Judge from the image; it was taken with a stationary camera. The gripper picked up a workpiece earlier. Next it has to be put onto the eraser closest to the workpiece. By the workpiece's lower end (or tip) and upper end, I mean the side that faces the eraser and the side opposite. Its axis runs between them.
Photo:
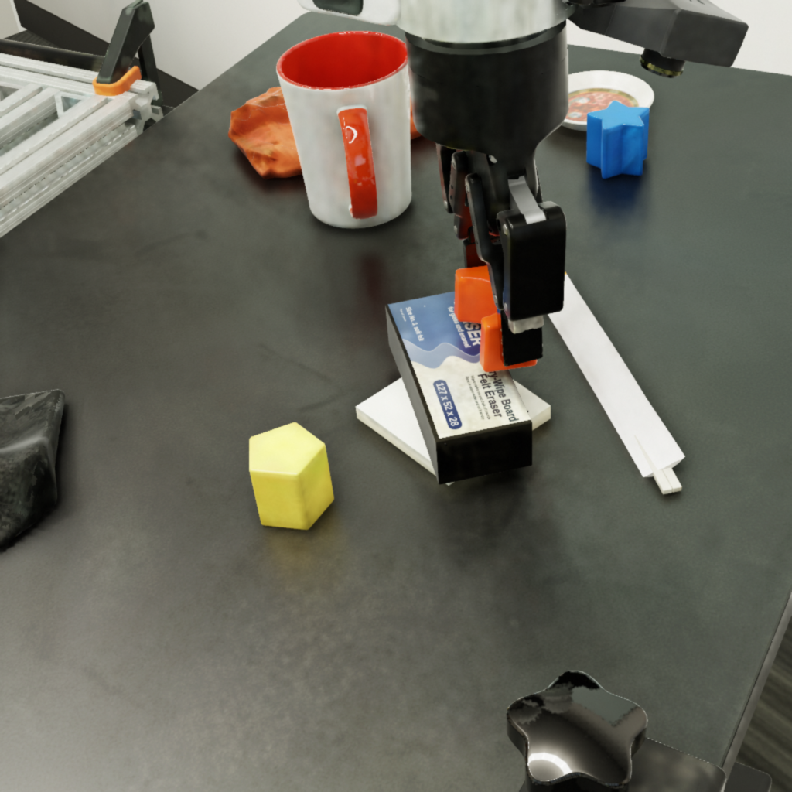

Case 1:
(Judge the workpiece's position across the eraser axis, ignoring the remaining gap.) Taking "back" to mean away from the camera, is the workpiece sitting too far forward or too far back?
too far back
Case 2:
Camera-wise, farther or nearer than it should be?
Farther
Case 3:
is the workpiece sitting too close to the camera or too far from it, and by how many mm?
too far from the camera, 9.1 mm
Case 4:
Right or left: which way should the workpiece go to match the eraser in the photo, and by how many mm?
Left, 21.8 mm
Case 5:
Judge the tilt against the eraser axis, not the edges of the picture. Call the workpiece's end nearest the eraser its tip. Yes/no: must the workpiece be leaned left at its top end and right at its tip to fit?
yes
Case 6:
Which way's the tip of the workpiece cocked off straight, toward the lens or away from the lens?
Toward
